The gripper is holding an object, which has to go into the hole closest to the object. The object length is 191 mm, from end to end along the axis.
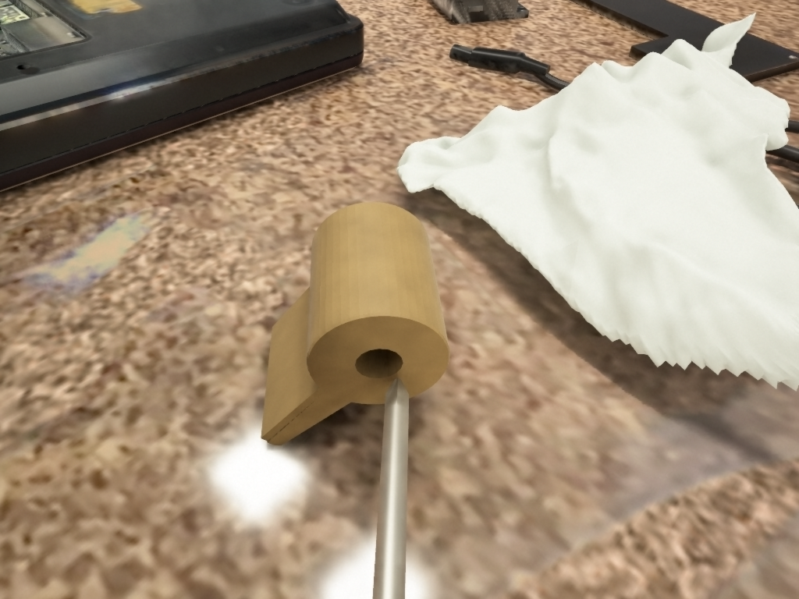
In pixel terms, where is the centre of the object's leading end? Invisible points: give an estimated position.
(397, 379)
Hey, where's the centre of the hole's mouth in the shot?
(379, 364)
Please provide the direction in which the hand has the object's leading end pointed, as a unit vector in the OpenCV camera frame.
[0.02, -0.60, 0.80]
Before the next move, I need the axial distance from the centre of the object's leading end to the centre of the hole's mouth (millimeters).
1.5
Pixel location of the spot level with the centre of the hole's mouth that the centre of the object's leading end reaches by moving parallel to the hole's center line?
(397, 373)
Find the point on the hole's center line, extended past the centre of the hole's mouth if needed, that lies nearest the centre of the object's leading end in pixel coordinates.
(379, 369)
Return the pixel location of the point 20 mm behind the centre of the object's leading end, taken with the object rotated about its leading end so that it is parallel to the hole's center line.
(405, 461)
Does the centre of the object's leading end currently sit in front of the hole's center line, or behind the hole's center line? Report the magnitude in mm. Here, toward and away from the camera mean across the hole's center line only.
4.1 mm behind
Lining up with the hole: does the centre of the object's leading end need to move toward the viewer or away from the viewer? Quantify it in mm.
4.1 mm toward
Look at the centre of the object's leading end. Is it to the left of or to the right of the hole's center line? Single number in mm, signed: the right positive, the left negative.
3.8
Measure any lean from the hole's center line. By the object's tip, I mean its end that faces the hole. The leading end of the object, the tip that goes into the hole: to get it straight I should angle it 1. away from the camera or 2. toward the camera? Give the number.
2
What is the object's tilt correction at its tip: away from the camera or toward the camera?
The tip needs 9° toward the camera.
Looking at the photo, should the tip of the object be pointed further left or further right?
It should be pointed further left.
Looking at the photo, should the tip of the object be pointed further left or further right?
It should be pointed further left.
